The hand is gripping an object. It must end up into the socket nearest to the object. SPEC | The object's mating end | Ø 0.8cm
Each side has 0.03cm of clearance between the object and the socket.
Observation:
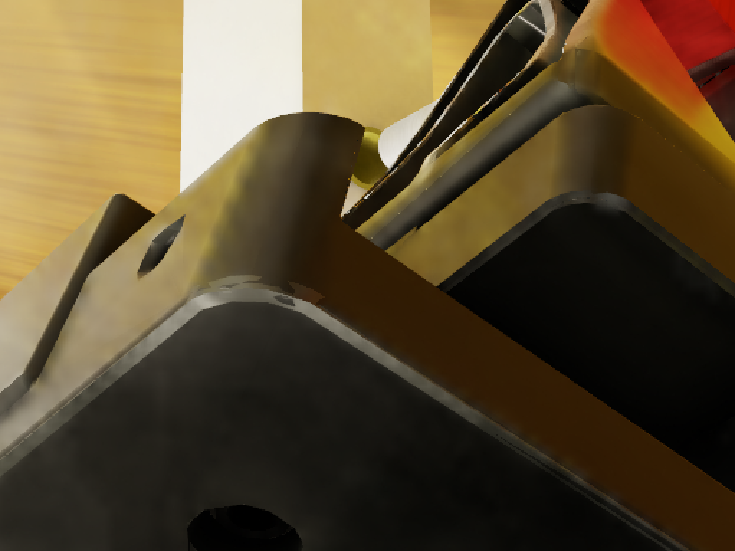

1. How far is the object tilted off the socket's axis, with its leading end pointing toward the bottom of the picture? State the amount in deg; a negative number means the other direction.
+4
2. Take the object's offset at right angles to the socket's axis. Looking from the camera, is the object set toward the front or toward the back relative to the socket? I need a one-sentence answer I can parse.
It is set toward the front.
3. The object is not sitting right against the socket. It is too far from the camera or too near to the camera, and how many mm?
Too near to the camera, by 0.6 mm.
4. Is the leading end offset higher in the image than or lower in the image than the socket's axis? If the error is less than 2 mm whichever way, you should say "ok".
ok
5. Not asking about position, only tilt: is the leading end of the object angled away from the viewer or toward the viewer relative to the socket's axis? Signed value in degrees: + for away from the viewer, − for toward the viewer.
+1
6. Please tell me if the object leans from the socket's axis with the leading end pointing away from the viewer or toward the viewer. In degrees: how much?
Away, 1 degree
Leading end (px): (395, 152)
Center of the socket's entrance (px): (369, 158)
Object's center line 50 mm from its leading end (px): (596, 46)
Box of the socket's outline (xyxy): [346, 132, 392, 184]
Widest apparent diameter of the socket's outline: 54 px
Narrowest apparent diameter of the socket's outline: 45 px
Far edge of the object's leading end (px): (415, 144)
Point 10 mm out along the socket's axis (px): (404, 144)
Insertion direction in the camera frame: [-0.67, 0.28, 0.69]
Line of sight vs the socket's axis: 35 degrees
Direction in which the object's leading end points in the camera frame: [-0.64, 0.34, 0.69]
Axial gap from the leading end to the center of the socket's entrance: 7.9 mm
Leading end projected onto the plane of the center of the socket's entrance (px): (368, 162)
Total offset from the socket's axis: 0.8 mm
